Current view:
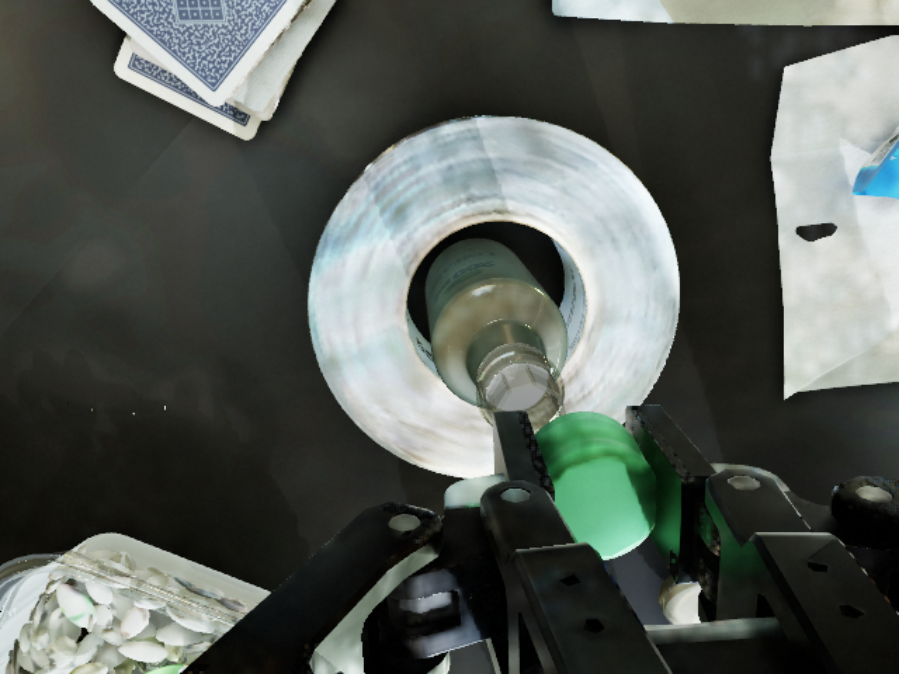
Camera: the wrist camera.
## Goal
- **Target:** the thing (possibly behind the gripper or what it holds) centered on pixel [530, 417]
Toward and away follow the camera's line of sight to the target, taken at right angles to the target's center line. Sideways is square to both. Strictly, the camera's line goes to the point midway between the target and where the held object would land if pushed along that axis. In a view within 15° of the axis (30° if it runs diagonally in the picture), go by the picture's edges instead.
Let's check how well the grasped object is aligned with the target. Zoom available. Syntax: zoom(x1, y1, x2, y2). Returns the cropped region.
zoom(400, 290, 670, 560)
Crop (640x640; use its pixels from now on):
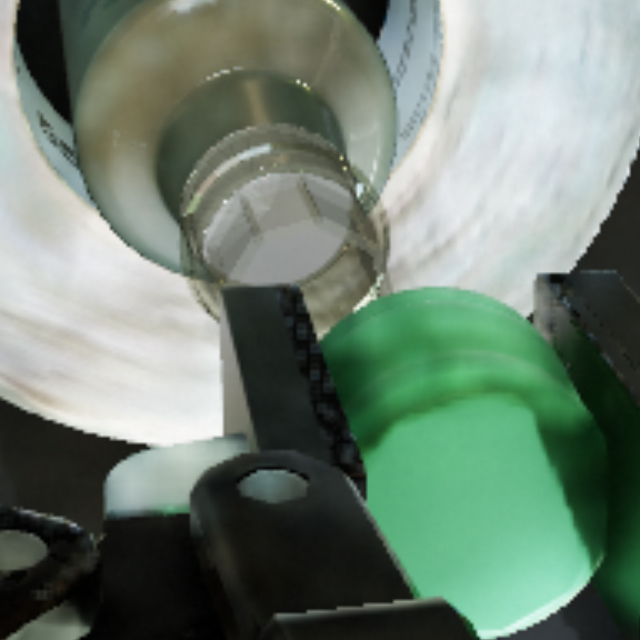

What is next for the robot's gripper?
Swing the grasped object's rear end 3° closer to the camera, pivoting on its leading end. Shift the grasped object 6.2 mm left and 2.7 mm farther from the camera. Then push it straight on.

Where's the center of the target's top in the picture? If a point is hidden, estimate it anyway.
(308, 301)

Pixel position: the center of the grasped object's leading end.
(425, 409)

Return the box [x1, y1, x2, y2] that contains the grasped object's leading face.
[289, 285, 561, 527]

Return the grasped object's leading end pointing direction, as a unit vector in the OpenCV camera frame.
[-0.05, -0.33, 0.94]

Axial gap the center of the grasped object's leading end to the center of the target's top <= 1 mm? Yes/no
No

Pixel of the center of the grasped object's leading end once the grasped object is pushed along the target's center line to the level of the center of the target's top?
(349, 258)

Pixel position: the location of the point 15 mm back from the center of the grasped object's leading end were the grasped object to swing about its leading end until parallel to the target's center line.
(465, 488)
